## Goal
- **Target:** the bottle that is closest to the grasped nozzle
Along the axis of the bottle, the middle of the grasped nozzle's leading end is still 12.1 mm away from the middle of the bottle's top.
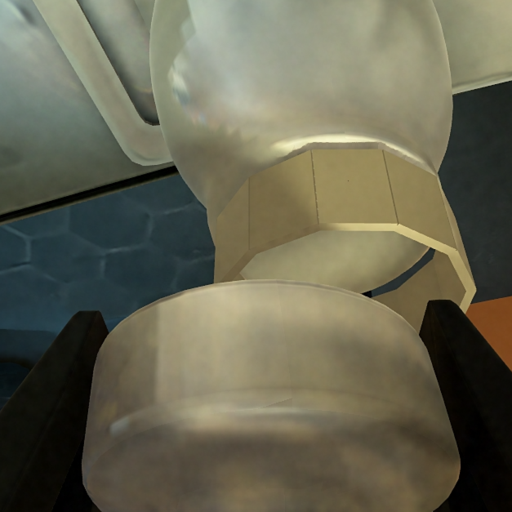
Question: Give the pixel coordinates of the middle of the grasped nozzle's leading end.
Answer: (261, 372)
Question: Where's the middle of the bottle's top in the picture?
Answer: (341, 309)
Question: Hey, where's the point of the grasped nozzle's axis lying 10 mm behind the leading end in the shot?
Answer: (260, 443)
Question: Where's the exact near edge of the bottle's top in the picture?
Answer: (342, 221)
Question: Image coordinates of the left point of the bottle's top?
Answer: (213, 317)
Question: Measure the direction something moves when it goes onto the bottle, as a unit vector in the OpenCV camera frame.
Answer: [0.00, -0.76, 0.65]
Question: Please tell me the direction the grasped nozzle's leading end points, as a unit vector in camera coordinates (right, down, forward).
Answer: [0.02, -0.75, 0.66]
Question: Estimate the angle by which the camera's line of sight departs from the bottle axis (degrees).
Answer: 55.2
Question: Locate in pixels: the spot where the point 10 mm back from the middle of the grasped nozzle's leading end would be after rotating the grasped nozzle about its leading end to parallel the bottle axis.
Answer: (262, 443)
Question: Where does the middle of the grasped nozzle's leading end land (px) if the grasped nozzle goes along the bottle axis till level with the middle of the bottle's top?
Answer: (260, 300)
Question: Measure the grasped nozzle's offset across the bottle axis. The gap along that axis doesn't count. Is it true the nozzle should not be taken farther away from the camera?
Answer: No
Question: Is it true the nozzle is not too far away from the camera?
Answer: Yes
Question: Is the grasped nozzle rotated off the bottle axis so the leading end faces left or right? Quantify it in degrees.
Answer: 0.7° right
